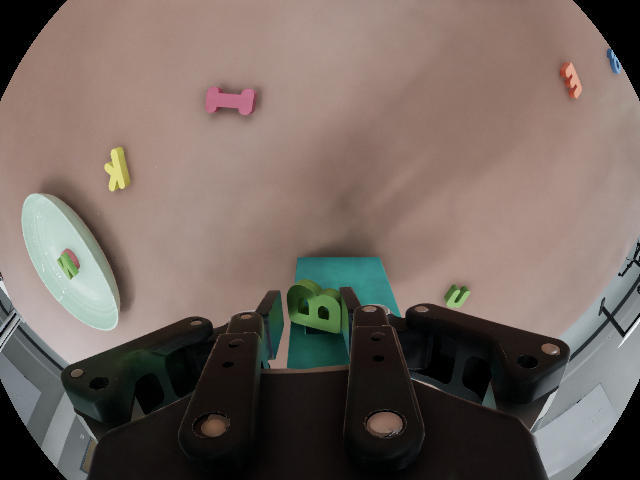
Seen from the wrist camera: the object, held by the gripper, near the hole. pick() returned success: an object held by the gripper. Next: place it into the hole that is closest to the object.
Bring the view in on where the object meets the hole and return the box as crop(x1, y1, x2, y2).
crop(250, 260, 390, 400)
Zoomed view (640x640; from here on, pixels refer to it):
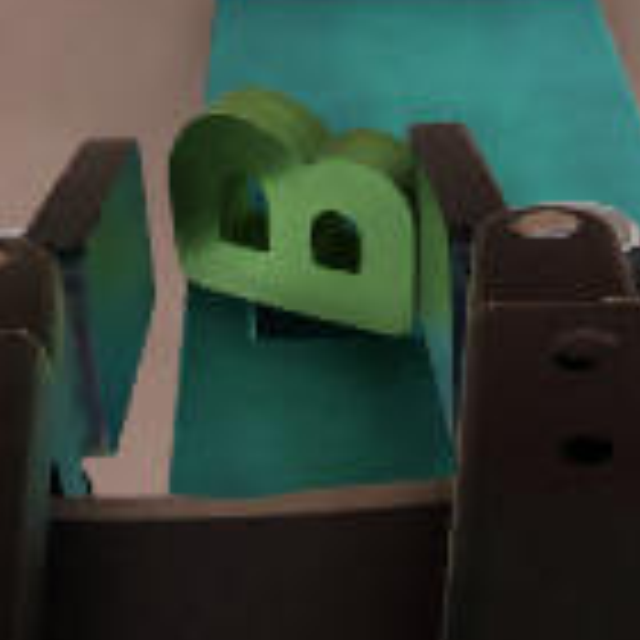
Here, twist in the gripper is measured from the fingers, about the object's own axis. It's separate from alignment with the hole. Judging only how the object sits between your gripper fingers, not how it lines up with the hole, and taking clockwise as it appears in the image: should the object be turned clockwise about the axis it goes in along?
No
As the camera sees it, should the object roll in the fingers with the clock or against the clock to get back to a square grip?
against the clock
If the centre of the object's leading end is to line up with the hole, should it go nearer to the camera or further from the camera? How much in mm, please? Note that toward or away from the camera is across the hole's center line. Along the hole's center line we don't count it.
Further, 0.8 mm
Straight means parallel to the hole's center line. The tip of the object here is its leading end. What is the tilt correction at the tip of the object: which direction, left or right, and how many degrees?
Left, 2°
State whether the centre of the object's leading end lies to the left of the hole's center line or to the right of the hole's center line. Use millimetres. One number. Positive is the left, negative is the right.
9.3
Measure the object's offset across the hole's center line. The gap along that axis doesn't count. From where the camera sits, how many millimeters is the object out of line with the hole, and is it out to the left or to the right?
9.3 mm, to the left
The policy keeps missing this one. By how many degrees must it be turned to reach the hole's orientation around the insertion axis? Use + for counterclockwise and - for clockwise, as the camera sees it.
25°
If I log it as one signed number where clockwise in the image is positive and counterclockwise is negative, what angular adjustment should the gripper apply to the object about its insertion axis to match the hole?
-25°
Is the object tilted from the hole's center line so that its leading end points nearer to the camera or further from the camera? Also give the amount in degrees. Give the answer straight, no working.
Nearer, 15°
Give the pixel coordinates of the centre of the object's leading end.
(304, 293)
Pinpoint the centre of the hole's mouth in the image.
(380, 310)
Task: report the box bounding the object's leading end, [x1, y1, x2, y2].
[181, 250, 432, 341]
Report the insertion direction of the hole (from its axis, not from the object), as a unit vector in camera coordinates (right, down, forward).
[-0.01, 0.86, 0.51]
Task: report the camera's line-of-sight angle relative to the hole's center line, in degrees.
39°
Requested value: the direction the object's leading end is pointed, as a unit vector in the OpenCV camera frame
[0.01, 0.96, 0.27]
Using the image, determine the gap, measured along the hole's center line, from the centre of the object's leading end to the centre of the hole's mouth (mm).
3.7 mm
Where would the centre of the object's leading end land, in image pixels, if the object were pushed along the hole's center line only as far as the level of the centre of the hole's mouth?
(304, 312)
